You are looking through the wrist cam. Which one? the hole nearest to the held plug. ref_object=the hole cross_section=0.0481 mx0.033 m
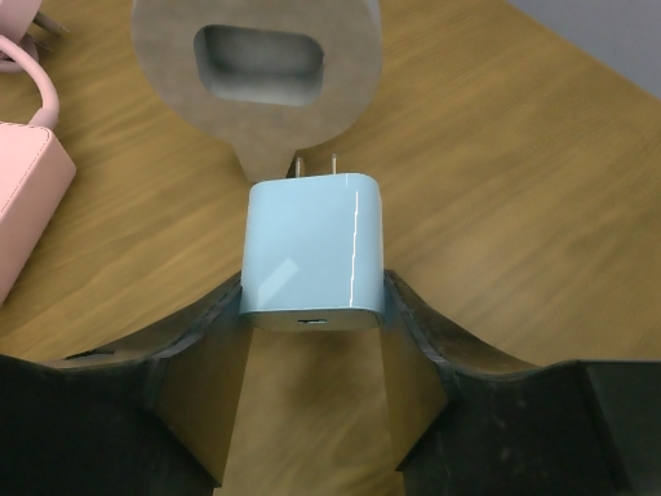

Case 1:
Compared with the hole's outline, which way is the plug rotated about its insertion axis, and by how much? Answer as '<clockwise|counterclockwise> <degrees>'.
counterclockwise 18
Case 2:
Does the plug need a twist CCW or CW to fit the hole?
It needs an 18° twist CW.
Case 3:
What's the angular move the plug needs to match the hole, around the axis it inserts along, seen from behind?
18 degrees clockwise
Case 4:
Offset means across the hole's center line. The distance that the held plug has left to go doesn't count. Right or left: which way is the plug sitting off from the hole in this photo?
right
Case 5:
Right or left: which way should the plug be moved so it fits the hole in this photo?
left
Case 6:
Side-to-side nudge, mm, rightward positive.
-24.1 mm
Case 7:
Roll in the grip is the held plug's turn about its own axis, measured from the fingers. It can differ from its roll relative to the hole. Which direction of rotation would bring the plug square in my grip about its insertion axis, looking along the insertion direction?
Clockwise
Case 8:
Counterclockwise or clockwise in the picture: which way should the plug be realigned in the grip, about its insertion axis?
clockwise
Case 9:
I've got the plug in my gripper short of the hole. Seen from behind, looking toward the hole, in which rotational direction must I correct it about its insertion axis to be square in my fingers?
Clockwise
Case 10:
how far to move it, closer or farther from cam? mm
closer, 3.7 mm
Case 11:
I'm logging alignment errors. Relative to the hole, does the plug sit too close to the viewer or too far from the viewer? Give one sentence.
It sits too far from the viewer.
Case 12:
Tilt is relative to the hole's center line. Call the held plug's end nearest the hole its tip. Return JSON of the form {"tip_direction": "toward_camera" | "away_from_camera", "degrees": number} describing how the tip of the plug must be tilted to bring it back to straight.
{"tip_direction": "away_from_camera", "degrees": 7}
